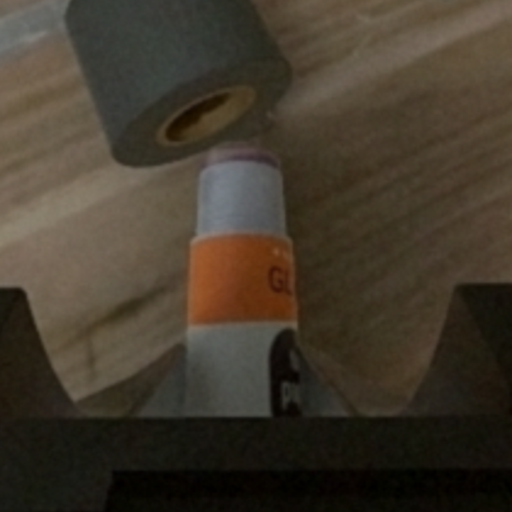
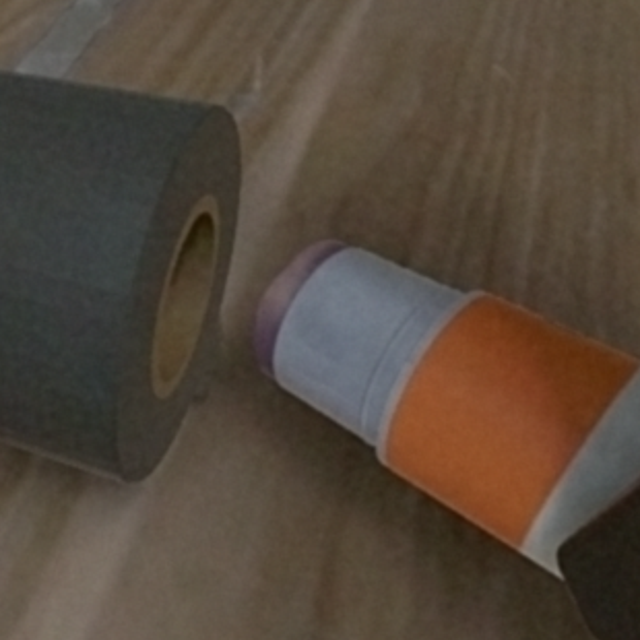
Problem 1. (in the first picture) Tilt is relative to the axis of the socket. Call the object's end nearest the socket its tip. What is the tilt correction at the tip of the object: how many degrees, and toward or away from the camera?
9.2° toward the camera
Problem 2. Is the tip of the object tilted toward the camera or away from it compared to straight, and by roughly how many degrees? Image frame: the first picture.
Away from the camera, 9.2°
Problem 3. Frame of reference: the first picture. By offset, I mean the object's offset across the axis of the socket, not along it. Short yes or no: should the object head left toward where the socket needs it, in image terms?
Yes
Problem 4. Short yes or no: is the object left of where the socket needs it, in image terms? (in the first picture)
No
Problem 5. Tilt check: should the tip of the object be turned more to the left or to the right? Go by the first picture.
left
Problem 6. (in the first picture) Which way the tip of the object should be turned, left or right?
It should be turned to the left.
